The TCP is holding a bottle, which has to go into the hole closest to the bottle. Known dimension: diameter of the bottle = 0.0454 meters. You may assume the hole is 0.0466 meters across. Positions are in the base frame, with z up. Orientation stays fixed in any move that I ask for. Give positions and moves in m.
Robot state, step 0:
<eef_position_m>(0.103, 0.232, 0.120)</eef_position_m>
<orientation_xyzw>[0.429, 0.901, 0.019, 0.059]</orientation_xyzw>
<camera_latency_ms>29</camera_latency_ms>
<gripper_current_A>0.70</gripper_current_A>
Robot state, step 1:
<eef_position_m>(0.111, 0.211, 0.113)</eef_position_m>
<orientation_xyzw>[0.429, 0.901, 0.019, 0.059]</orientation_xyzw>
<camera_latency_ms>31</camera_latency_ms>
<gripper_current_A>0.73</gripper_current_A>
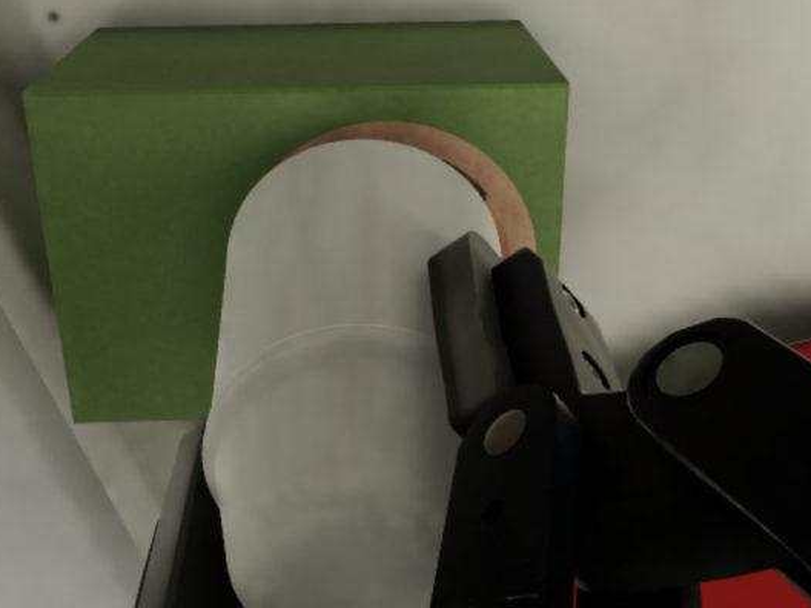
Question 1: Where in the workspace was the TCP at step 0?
(0.103, 0.232, 0.120)
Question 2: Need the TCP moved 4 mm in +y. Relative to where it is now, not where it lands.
(0.000, 0.004, 0.000)
